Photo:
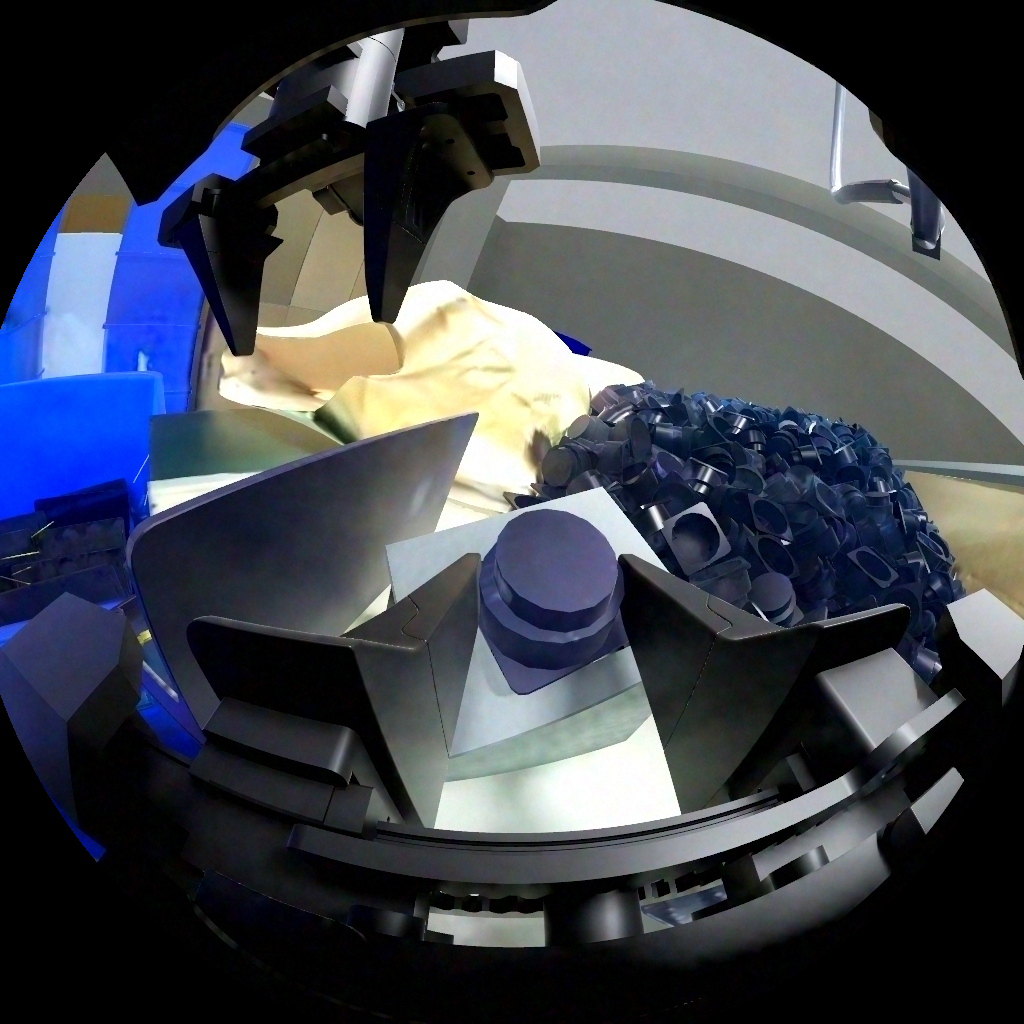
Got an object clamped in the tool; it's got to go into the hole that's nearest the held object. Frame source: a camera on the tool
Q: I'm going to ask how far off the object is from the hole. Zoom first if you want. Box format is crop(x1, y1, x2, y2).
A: crop(320, 520, 720, 920)
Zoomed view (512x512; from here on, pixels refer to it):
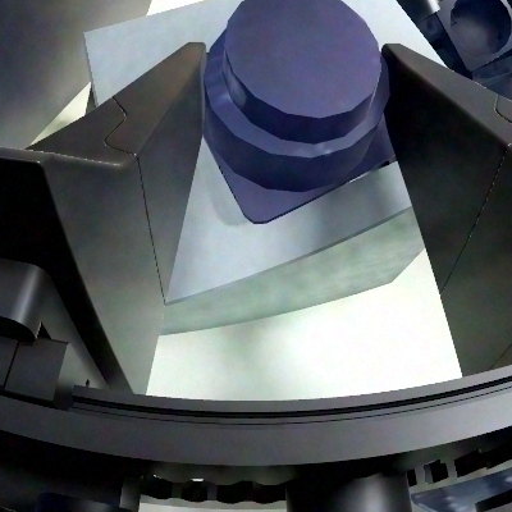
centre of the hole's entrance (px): (280, 110)
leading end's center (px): (290, 117)
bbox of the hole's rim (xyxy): [162, 17, 410, 231]
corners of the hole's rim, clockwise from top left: (162, 65), (323, 17), (410, 154), (221, 231)
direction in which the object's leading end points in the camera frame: [-0.01, 0.71, 0.70]
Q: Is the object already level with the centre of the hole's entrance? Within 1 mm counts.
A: yes
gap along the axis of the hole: 0.09 cm
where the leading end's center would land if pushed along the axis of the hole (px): (290, 119)
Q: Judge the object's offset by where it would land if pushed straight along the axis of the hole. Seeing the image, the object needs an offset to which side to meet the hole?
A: The left
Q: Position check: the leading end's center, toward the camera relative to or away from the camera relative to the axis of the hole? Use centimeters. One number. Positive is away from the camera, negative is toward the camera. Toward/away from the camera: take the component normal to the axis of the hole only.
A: -0.22
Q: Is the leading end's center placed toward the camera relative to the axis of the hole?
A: yes
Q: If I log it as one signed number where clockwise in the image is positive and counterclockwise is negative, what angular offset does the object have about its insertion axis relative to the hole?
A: -5°
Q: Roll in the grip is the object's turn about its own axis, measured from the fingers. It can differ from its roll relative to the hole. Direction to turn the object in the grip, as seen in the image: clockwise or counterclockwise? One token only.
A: clockwise
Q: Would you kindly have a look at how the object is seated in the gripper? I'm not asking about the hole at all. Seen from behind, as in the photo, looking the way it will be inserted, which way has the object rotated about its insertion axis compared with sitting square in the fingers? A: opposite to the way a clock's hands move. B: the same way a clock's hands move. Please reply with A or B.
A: A
